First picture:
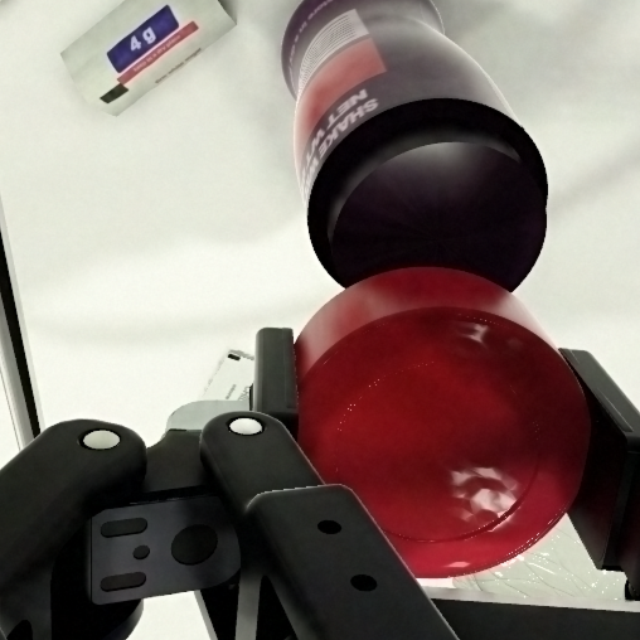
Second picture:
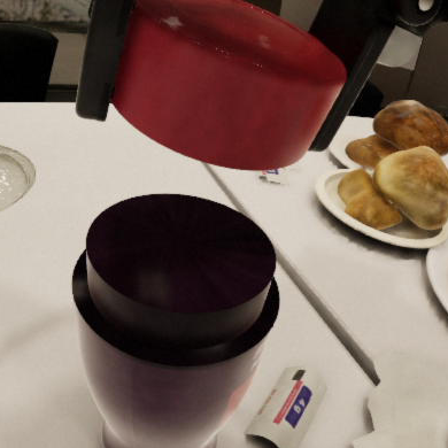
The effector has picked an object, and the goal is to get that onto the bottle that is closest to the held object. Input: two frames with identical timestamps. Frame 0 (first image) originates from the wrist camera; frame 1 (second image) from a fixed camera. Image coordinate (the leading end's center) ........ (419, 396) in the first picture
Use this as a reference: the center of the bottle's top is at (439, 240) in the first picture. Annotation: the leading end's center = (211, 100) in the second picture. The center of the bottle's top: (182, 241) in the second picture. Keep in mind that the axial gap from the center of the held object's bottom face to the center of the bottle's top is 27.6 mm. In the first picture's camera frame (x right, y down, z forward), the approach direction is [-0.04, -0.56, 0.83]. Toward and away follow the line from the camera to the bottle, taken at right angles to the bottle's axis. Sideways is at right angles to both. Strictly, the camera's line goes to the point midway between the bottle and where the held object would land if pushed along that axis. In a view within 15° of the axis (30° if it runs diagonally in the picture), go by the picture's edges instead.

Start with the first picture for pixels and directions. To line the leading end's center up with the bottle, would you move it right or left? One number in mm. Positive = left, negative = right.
-13.0
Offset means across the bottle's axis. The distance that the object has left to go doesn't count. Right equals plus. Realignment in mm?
13.0 mm
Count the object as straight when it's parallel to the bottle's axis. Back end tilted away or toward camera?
toward
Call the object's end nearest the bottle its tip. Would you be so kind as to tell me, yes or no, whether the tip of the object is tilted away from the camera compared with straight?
Yes
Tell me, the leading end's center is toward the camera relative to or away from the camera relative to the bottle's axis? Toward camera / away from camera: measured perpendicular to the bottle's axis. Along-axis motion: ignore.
Away
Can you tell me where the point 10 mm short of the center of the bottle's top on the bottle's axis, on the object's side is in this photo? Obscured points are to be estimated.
(450, 268)
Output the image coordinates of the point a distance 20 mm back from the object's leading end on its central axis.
(435, 453)
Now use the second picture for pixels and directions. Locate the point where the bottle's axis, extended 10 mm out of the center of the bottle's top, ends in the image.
(188, 203)
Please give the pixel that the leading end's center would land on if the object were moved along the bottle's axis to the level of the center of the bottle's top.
(194, 202)
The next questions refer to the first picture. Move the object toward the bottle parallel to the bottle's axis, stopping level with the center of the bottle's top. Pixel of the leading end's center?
(392, 306)
